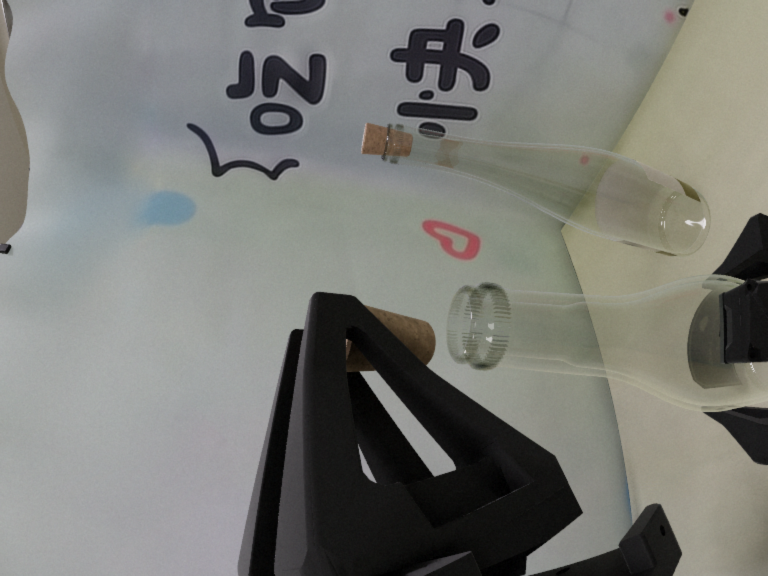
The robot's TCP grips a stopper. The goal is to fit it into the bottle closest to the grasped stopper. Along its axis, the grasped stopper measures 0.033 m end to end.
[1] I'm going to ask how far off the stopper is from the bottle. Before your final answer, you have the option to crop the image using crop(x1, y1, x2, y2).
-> crop(350, 280, 510, 440)
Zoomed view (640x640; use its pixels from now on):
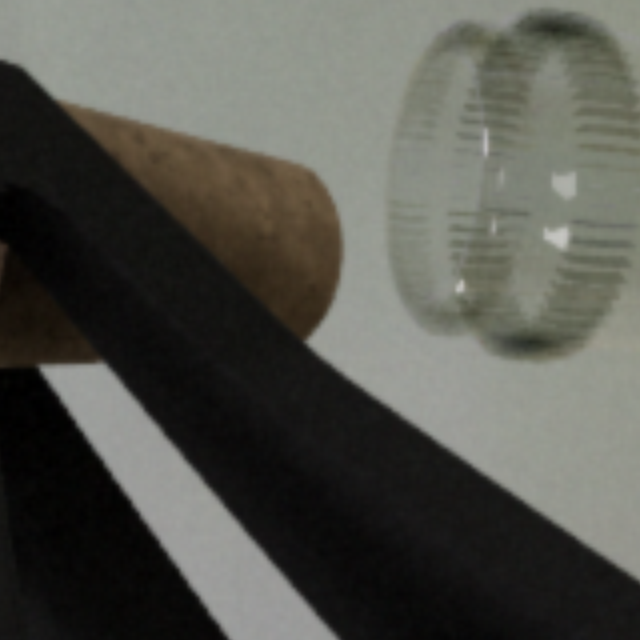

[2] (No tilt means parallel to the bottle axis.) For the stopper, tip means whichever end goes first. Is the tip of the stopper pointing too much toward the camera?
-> No

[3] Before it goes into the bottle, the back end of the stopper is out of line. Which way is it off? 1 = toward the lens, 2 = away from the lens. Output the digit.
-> 1

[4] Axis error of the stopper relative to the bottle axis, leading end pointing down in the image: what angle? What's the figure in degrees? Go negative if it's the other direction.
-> 1

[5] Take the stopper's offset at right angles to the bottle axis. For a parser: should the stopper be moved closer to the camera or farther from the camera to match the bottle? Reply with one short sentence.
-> It should be moved closer to the camera.

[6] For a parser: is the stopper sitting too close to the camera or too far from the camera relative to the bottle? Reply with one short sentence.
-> It is too far from the camera.
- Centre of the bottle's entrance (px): [431, 175]
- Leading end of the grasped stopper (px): [289, 258]
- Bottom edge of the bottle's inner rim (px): [419, 300]
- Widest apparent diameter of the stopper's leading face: 192 px
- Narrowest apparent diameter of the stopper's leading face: 112 px
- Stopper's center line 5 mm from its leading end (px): [242, 253]
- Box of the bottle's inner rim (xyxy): [391, 52, 477, 299]
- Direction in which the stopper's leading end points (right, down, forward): [0.86, 0.16, 0.48]
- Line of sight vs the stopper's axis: 54 degrees
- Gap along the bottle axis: 11.8 mm
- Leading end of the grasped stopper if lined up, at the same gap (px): [303, 163]
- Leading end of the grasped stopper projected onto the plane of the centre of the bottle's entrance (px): [416, 268]
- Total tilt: 21 degrees
